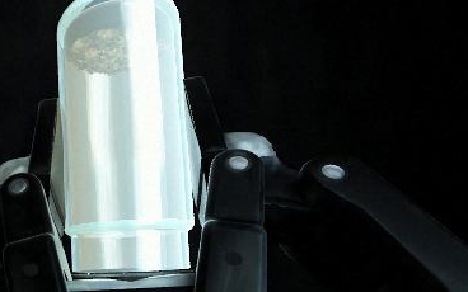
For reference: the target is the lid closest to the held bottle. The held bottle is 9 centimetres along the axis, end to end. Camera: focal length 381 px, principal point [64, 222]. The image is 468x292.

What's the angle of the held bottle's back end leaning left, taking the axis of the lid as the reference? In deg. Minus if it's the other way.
-0.1

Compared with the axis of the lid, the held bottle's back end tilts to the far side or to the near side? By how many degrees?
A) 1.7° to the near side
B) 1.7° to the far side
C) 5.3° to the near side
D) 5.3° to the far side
A
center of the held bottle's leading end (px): [129, 269]
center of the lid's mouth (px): [135, 272]
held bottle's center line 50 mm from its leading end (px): [121, 124]
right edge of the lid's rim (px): [198, 270]
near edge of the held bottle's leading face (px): [129, 272]
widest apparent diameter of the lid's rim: 123 px
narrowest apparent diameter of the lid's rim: 3 px
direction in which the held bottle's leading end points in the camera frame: [0.04, 0.99, -0.09]
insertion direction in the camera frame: [0.04, 0.99, -0.12]
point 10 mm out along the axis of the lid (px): [133, 243]
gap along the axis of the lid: 1.1 mm
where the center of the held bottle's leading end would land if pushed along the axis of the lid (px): [129, 273]
